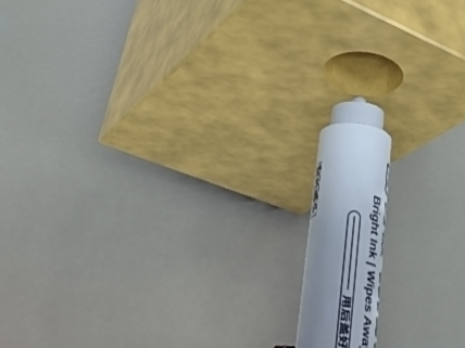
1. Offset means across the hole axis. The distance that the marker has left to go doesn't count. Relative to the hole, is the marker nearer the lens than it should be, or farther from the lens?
Farther
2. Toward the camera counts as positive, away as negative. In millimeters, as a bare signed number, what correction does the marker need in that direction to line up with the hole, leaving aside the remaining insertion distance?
4.2
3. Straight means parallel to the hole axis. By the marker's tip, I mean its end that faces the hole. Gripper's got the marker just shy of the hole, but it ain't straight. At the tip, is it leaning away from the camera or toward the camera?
Toward
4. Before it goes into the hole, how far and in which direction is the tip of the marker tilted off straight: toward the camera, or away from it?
7° toward the camera
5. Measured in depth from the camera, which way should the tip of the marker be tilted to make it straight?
Away from the camera
